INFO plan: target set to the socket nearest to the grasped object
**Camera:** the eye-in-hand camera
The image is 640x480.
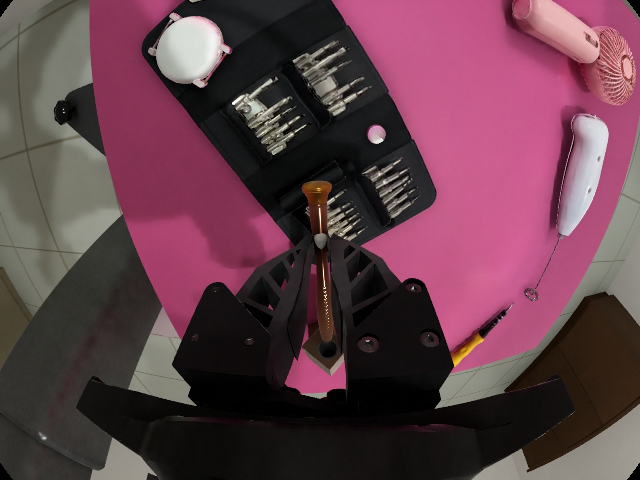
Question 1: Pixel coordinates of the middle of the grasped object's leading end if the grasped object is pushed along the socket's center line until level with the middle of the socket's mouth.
(327, 342)
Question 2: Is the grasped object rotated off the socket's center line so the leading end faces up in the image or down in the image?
Down
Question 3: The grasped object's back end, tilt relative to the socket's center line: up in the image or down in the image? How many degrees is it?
34° up
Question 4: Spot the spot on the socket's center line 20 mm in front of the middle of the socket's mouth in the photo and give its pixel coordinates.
(327, 343)
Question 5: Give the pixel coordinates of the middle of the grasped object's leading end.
(327, 339)
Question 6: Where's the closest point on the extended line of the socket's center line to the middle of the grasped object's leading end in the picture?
(327, 346)
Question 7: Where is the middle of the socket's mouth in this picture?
(327, 349)
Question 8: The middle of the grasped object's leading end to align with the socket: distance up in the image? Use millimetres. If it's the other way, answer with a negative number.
-4.7
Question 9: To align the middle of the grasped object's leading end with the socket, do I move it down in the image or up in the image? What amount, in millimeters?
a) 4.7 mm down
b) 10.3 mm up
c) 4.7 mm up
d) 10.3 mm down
a
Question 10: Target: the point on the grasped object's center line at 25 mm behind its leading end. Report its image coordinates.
(324, 307)
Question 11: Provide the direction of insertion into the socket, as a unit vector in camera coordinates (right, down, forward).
[0.05, 0.55, 0.83]
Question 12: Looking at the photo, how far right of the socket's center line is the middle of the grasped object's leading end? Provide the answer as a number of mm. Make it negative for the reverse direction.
-0.3
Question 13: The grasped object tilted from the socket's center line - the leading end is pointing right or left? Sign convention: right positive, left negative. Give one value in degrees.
1
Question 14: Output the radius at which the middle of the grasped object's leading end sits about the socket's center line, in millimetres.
4.7
